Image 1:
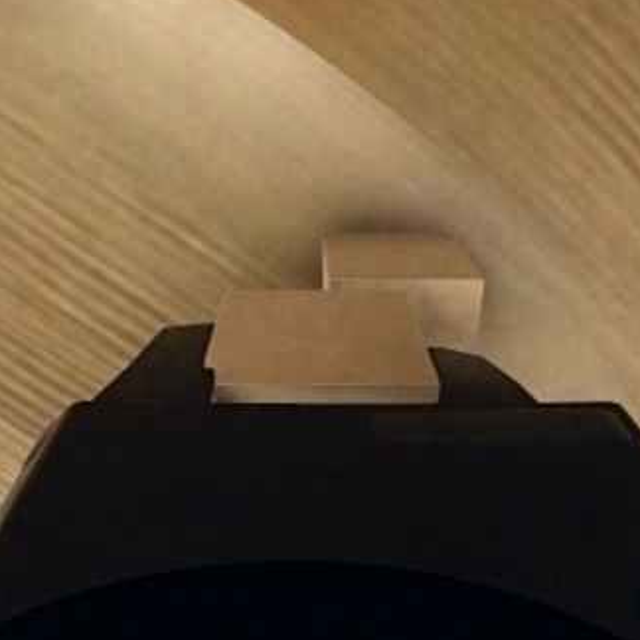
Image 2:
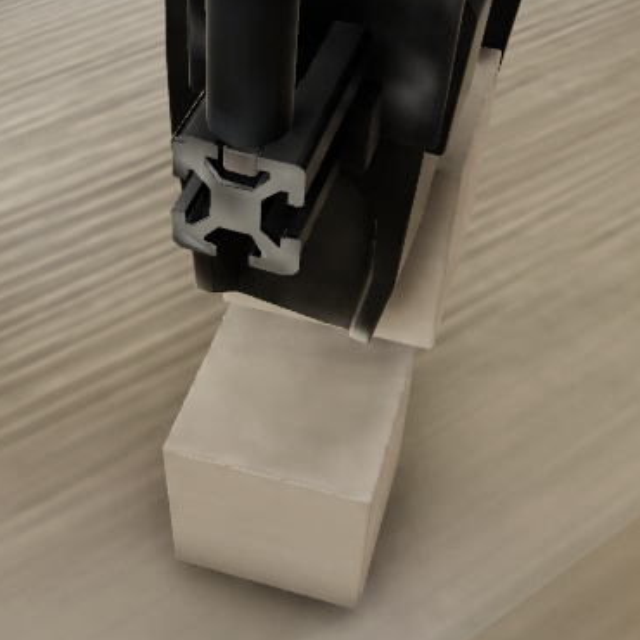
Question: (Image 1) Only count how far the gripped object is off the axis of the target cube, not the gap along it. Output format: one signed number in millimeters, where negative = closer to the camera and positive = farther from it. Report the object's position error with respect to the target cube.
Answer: -6.4
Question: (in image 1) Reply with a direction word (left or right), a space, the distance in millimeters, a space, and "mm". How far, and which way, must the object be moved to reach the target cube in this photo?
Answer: right 16.1 mm
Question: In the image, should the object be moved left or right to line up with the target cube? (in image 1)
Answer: Right
